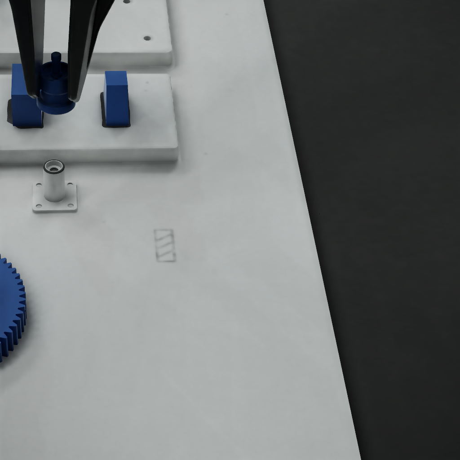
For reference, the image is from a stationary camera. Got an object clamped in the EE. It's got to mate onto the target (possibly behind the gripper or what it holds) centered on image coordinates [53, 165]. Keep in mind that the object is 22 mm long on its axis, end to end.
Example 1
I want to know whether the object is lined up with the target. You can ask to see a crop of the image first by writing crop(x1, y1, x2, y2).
crop(0, 40, 200, 240)
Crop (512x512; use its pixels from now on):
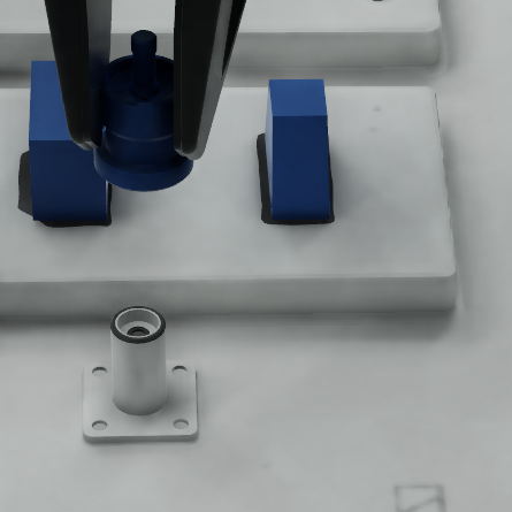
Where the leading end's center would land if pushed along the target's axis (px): [148, 339]
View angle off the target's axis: 49 deg
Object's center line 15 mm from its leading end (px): [143, 77]
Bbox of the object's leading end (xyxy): [94, 136, 193, 193]
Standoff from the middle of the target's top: 34 mm
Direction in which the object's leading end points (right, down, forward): [-0.08, 0.76, 0.64]

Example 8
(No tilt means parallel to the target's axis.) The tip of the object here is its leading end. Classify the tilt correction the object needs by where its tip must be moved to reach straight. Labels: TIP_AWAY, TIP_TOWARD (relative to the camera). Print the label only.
TIP_AWAY

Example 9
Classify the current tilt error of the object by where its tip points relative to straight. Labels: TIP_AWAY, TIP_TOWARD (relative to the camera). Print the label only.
TIP_TOWARD

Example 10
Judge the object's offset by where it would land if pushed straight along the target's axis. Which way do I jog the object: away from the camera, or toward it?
away

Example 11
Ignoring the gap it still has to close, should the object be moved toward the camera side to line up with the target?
No
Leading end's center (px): [144, 164]
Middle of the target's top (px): [137, 322]
